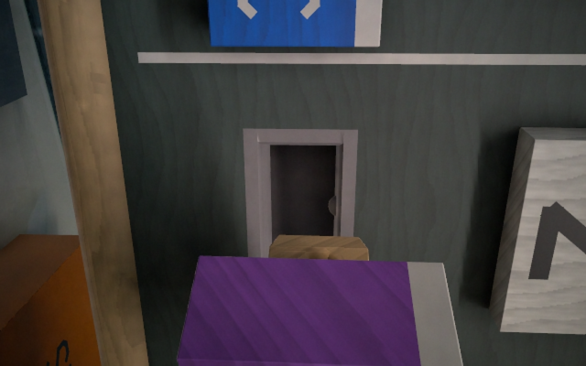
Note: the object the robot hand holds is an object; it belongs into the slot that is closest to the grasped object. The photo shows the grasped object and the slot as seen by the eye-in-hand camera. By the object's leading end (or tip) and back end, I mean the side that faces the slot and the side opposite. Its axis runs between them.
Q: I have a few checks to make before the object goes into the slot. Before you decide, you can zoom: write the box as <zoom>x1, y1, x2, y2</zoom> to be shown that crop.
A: <zoom>170, 36, 500, 366</zoom>
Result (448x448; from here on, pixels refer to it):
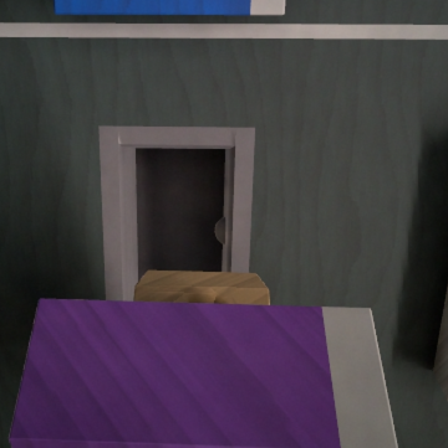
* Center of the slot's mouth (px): (176, 250)
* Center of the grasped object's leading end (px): (199, 348)
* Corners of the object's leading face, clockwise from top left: (143, 266), (260, 269), (243, 413), (150, 409)
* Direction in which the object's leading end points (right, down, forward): [0.05, -0.69, 0.72]

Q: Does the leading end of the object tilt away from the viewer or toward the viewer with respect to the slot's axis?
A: Toward

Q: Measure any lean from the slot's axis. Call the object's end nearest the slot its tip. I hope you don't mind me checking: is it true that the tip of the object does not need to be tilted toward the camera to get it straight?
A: Yes

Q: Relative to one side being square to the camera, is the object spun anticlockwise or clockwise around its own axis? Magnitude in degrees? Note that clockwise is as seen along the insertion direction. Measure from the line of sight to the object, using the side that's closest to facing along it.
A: 1° clockwise

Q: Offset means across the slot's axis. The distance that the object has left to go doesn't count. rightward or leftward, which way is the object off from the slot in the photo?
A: rightward

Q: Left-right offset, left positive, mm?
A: -5 mm

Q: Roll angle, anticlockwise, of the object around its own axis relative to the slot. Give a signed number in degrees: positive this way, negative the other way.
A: 0

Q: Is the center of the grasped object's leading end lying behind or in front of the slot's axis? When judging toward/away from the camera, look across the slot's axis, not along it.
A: Behind
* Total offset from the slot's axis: 0.5 cm
